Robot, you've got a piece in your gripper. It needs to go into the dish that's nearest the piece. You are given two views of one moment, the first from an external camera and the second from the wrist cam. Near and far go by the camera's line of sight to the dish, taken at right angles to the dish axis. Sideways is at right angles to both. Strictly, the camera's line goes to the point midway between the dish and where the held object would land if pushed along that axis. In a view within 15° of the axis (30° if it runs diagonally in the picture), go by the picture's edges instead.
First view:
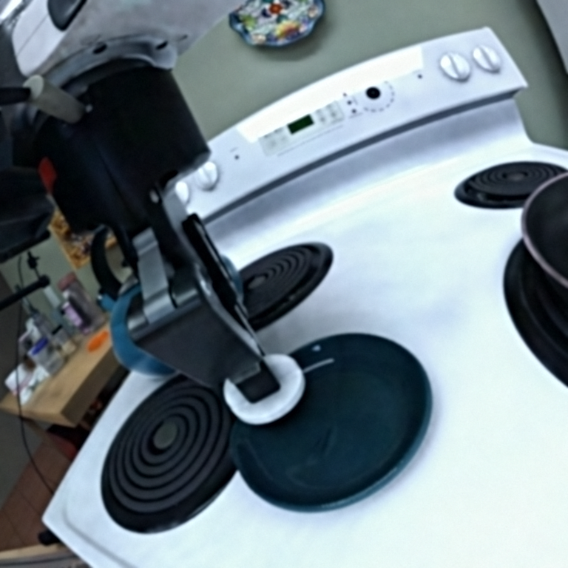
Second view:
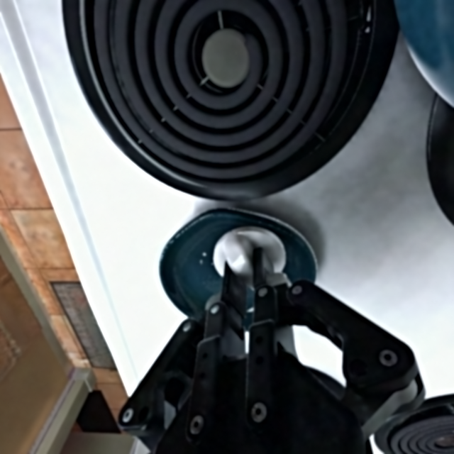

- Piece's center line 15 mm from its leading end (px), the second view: (249, 269)
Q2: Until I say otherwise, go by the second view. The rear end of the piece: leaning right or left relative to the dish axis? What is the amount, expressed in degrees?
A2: 0 degrees
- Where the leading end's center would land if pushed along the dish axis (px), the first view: (275, 400)
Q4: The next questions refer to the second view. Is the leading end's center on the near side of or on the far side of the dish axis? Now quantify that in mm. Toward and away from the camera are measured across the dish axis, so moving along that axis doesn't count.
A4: 33.2 mm to the near side
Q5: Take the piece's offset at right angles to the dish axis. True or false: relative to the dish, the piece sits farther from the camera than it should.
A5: False
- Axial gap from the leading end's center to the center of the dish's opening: 10.5 mm
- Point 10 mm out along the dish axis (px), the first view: (313, 395)
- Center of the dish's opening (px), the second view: (236, 280)
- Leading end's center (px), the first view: (267, 391)
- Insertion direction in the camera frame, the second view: [0.05, -0.50, 0.87]
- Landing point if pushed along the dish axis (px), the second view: (249, 247)
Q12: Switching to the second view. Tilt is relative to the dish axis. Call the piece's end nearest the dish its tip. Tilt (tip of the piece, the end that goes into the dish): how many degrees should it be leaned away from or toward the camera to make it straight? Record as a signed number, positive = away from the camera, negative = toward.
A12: 4°
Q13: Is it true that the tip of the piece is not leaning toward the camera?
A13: No
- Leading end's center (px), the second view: (249, 255)
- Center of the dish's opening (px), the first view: (320, 405)
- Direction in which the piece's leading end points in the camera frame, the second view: [0.05, -0.56, 0.83]
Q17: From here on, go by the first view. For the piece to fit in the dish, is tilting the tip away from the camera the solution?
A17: No
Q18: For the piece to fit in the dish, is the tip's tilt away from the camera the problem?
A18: Yes
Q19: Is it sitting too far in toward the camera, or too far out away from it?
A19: Too far out away from it
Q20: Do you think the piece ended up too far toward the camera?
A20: No
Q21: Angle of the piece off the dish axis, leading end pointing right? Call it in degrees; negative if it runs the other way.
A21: -3
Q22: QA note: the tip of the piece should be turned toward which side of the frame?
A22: Right
